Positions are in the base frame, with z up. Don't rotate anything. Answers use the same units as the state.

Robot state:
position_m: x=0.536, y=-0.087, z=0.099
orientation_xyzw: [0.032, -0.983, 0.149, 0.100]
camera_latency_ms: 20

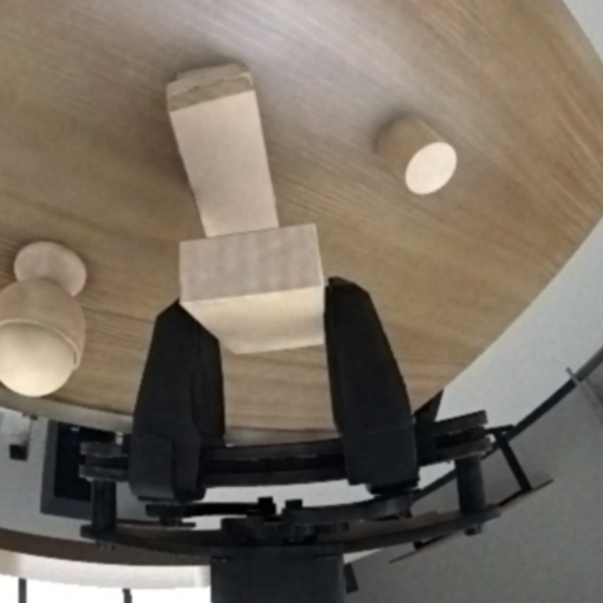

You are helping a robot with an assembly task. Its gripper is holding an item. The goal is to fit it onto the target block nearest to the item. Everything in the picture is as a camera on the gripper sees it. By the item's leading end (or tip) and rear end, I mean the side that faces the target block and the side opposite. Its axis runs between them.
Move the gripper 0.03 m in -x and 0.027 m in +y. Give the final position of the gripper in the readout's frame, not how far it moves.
x=0.506, y=-0.060, z=0.099
